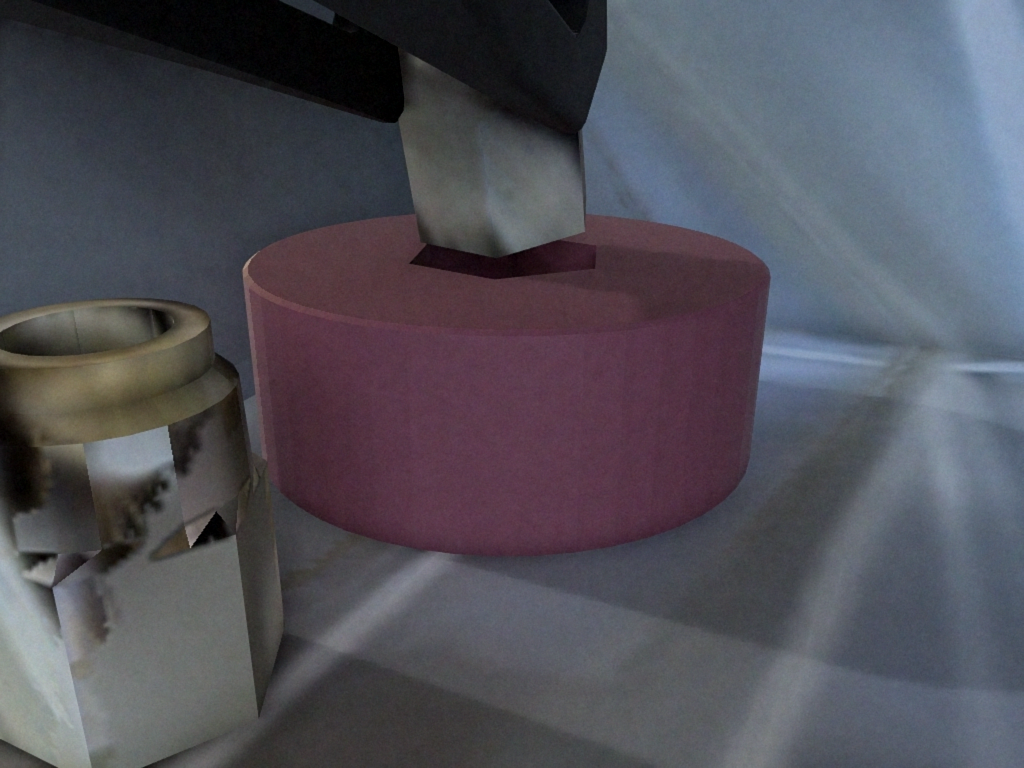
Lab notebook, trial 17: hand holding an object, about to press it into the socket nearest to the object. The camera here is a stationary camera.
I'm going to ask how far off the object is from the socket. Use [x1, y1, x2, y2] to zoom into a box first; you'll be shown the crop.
[300, 20, 630, 350]
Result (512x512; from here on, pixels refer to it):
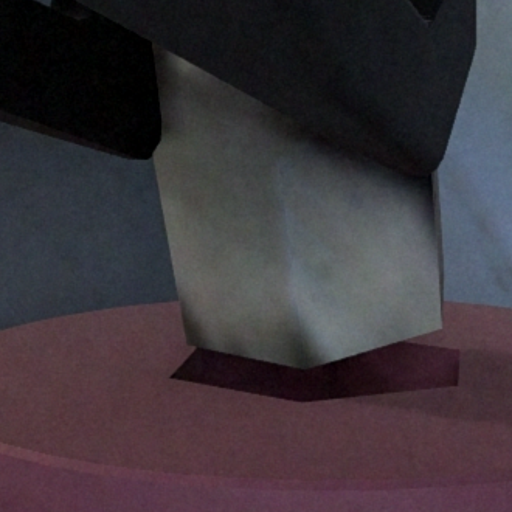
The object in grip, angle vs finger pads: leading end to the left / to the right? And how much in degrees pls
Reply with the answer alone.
0°
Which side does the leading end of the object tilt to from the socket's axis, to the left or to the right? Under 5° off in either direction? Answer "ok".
Right
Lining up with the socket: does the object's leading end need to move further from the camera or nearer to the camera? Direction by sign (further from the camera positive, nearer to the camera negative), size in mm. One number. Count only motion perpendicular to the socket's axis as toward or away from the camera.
0
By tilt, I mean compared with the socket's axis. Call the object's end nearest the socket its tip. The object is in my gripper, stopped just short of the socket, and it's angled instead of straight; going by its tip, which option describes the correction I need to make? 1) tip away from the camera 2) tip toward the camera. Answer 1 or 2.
2
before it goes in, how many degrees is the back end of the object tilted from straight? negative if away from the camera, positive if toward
+12°
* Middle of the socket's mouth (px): (321, 363)
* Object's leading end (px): (319, 307)
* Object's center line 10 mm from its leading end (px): (308, 214)
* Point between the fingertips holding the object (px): (295, 105)
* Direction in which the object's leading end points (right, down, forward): [0.11, 0.83, 0.55]
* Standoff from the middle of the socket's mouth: 6 mm
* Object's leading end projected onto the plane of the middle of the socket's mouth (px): (319, 363)
